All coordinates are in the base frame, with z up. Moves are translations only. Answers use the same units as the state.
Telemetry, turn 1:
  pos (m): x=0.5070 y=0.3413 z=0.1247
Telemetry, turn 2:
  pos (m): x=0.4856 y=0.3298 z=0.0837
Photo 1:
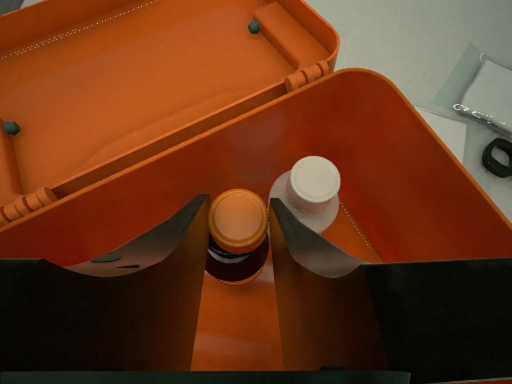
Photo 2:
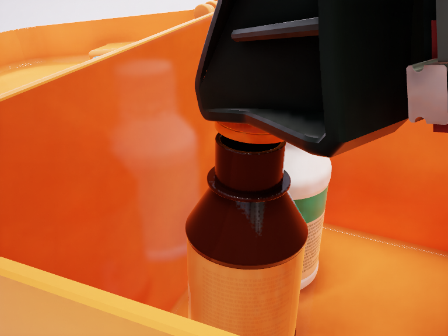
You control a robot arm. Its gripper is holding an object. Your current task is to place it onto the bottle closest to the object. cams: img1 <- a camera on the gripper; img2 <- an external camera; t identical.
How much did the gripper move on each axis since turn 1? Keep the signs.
x=-0.0214 y=-0.0115 z=-0.0410
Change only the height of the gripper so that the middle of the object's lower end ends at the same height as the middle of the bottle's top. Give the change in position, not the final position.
x=0.0000 y=0.0000 z=-0.0022
